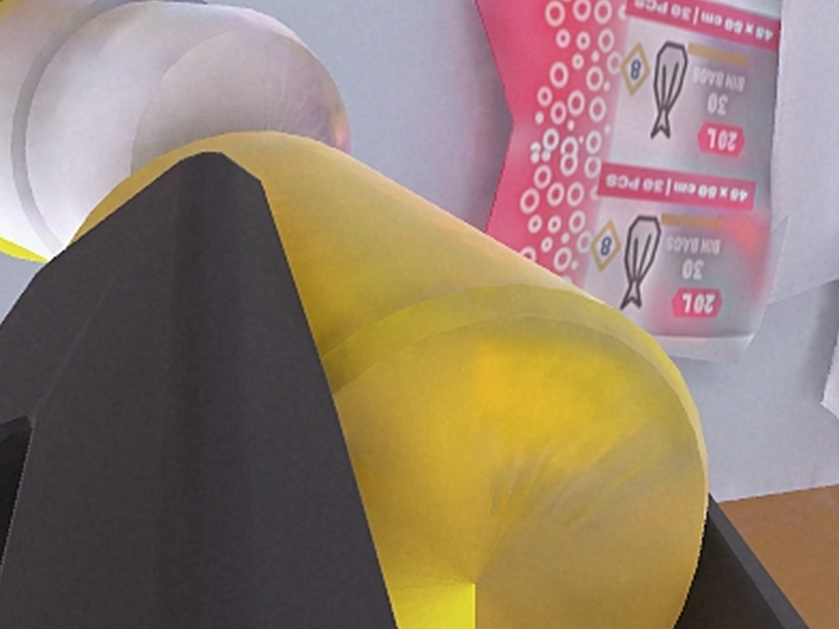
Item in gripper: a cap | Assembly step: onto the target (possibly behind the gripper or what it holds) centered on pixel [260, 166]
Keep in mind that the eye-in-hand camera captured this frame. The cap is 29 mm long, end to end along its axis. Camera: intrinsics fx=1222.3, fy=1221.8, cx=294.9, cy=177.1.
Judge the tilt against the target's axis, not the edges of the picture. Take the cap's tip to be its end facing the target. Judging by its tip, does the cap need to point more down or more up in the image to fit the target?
down
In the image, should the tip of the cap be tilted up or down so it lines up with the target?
down
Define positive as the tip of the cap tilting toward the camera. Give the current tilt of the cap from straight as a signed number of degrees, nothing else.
-11
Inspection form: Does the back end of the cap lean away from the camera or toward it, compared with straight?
The back end leans 11° toward the camera.
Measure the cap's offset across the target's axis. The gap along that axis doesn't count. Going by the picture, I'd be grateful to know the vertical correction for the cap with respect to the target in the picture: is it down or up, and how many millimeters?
Up, 10.4 mm
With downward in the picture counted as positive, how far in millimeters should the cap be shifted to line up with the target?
-10.4 mm
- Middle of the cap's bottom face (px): [242, 330]
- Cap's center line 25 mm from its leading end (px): [430, 534]
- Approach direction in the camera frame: [-0.59, -0.15, 0.79]
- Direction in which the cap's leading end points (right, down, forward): [-0.37, -0.25, 0.89]
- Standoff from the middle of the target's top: 3.8 mm
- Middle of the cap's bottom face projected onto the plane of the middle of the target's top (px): [210, 316]
